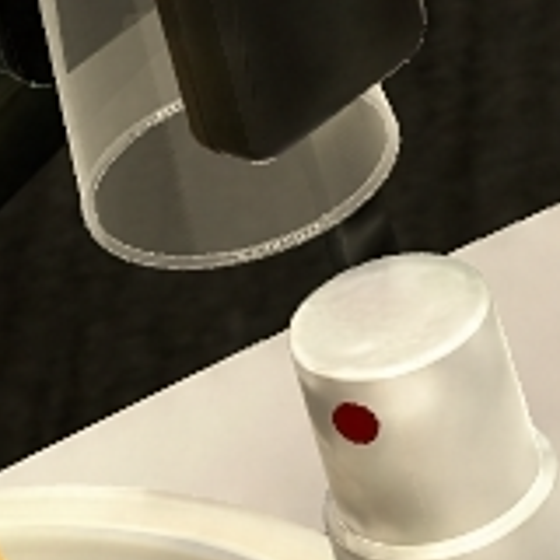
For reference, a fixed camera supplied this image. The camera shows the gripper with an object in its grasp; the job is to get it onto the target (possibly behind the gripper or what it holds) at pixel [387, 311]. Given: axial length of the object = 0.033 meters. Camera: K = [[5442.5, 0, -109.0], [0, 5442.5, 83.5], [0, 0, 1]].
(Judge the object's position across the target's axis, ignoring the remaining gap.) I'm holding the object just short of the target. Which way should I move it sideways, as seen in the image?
Right.
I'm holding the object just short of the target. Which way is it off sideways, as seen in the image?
Left.
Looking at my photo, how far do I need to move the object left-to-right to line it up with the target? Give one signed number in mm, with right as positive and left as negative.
+8.2 mm
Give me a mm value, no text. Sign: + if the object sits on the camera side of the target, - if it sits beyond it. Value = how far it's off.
-8.3
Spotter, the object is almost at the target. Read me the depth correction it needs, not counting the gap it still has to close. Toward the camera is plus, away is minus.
+8.3 mm
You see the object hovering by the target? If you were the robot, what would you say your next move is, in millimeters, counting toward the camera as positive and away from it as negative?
+8.3 mm
